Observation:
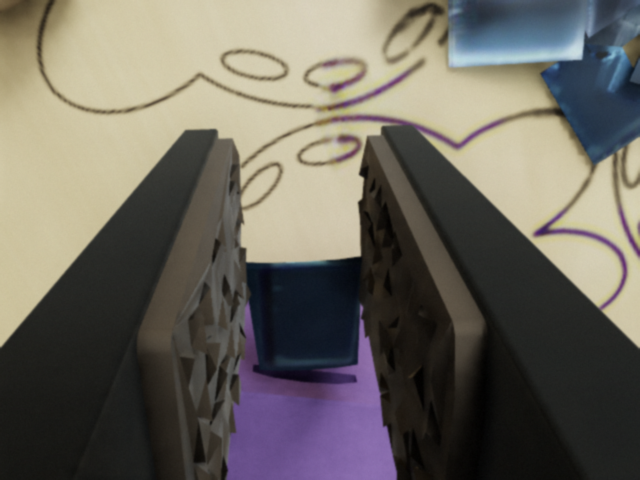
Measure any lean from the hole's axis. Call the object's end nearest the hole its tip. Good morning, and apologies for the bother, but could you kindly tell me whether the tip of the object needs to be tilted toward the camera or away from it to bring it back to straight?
Toward
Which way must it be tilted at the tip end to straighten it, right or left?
left
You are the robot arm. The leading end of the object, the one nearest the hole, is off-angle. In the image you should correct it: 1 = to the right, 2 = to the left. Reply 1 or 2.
2
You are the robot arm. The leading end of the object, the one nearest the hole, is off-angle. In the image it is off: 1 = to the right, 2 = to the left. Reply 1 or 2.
1
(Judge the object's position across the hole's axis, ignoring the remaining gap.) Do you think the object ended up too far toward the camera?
Yes
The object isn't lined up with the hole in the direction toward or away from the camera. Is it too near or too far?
Too near
